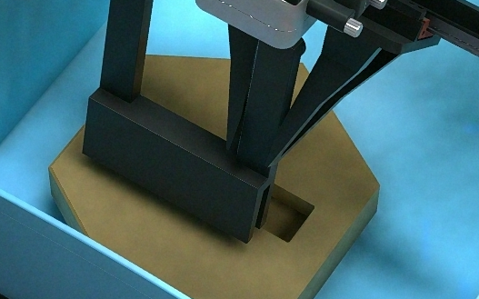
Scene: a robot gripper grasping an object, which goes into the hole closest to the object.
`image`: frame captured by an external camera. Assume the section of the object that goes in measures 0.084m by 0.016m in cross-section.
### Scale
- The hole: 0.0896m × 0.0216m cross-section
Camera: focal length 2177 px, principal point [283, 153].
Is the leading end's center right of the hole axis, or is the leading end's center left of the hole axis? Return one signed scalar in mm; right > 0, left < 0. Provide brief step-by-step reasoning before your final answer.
Leading end at [173, 188], hole at [214, 175]
Gap along the axis ≈ 3.7 mm
Pushed straight in, it lands at [173, 192]
Its miss has a component of 41.1 px left
Scale that way ≈ 2.34 px/mm
Offset = 41.1 / 2.34 = 17.6 mm
Answer: -17.6

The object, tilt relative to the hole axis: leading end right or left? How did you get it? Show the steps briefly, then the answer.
Leading end at [173, 188]
50 mm back along its center line: [186, 104]
If it were straight, that would be at [171, 123]
The difference has a component of 15.4 px right
At about 2.46 px/mm, that's 15.4 / 2.46 = 6.3 mm
Its rear end leans asin(6.3 / 50) = 7° that way, so its leading end points left
Answer: Left

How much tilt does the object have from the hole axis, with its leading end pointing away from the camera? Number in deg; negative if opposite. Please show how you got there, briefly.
If it were straight, the object would be seen about 32° from end-on
It's seen about 44° from end-on
Its rear end leans 44 - 32 = 12° farther from the camera, so its leading end points closer to the camera
Answer: -12

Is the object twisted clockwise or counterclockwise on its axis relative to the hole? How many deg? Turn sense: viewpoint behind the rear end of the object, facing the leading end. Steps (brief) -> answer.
Across its leading end, its midline runs from [91, 143] to [256, 233]
Matched to the hole, that would run from [92, 142] to [255, 234]
So it's rolled about 1° counterclockwise
Answer: Counterclockwise, 1 degree

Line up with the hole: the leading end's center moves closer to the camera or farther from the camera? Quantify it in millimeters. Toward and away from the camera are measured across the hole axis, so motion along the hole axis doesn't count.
Farther, 8.4 mm

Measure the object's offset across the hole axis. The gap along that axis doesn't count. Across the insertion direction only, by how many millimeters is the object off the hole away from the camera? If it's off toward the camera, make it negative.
-8.4 mm

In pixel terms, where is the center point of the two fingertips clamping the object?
[253, 155]

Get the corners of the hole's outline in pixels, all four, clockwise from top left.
[142, 109], [315, 206], [288, 243], [113, 144]

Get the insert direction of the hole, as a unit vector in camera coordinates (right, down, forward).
[-0.03, 0.54, 0.84]

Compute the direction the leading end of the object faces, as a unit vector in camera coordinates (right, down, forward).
[-0.15, 0.69, 0.71]
